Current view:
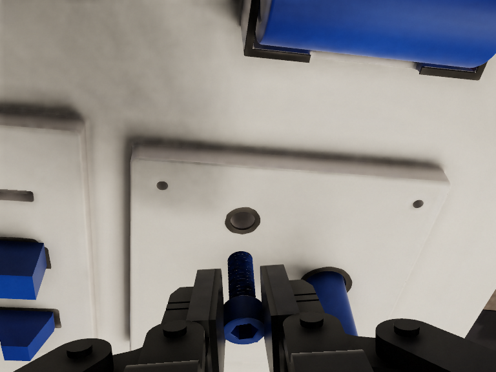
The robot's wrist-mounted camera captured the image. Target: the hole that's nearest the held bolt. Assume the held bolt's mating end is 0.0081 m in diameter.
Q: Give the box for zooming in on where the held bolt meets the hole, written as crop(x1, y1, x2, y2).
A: crop(150, 170, 320, 340)
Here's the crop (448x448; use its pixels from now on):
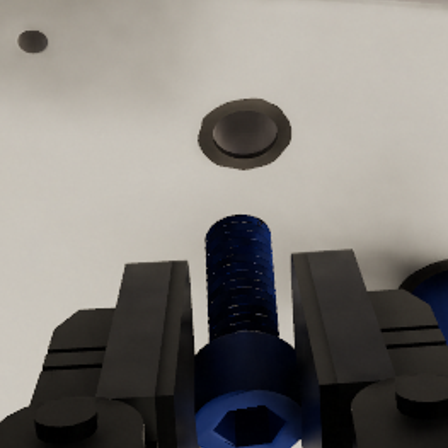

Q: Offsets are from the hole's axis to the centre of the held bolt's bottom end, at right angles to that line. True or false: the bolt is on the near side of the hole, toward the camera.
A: True

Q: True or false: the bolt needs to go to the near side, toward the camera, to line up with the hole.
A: False
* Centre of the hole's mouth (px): [245, 135]
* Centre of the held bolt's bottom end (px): [237, 235]
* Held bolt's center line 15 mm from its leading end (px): [243, 329]
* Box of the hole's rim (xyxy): [212, 110, 277, 159]
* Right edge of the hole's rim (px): [278, 132]
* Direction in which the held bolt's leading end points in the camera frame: [-0.06, -0.62, 0.78]
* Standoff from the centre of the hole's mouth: 19.9 mm
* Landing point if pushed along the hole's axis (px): [231, 127]
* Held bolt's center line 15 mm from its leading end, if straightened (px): [243, 330]
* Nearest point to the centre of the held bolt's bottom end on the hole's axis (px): [253, 243]
